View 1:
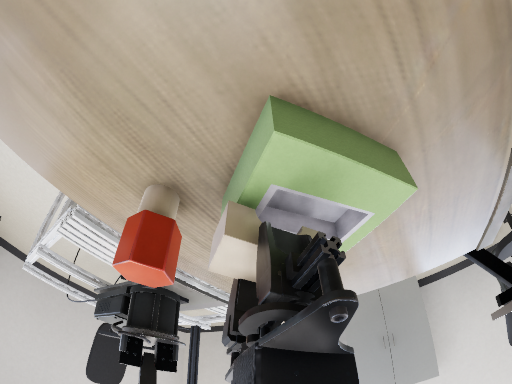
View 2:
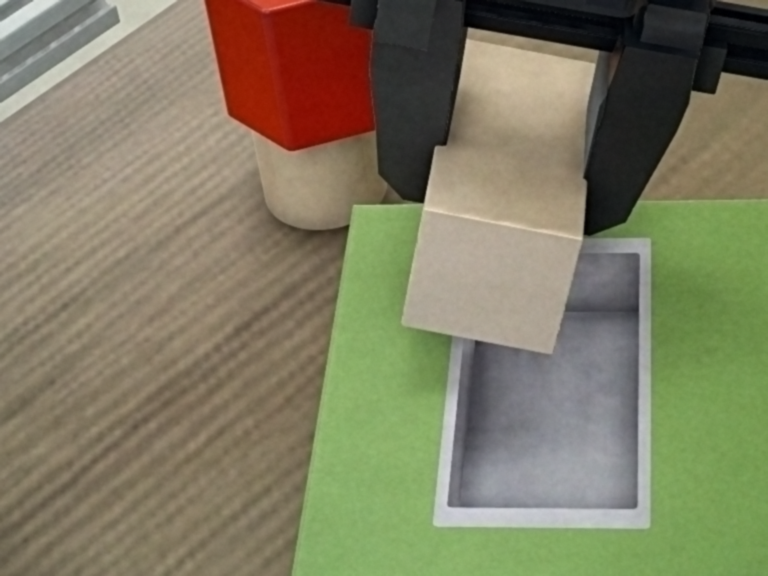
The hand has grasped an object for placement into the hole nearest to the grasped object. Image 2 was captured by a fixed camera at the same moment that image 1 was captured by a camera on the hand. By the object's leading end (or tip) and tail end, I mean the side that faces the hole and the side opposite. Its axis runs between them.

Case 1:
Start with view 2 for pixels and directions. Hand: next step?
Tilt the object's tail end 14° to the left and 5° toward the viewer, pivoting on its leading end. Shift the object 9.6 mm to the right and 27.7 mm toward the viewer. Then slide it straight in.
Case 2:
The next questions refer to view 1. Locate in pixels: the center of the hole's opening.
(313, 219)
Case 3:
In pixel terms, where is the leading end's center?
(268, 234)
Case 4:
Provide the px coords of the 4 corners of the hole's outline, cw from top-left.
(277, 188), (368, 214), (338, 240), (254, 223)
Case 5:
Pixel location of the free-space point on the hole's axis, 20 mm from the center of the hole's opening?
(318, 246)
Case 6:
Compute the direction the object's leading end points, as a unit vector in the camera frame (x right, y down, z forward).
[0.01, -0.53, 0.85]
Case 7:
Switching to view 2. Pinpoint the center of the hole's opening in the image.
(548, 372)
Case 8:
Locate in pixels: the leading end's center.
(490, 245)
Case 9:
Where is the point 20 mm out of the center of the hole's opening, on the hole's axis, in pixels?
(543, 300)
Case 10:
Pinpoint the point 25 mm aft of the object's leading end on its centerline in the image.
(512, 144)
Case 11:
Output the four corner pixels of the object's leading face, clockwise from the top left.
(434, 147), (569, 172), (552, 356), (400, 327)
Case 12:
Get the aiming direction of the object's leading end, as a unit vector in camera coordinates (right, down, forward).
[-0.14, 0.78, 0.61]
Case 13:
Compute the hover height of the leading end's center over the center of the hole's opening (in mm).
9.8 mm
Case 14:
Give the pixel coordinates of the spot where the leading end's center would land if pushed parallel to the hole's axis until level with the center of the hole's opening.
(493, 279)
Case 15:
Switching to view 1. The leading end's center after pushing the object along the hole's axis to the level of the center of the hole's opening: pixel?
(268, 221)
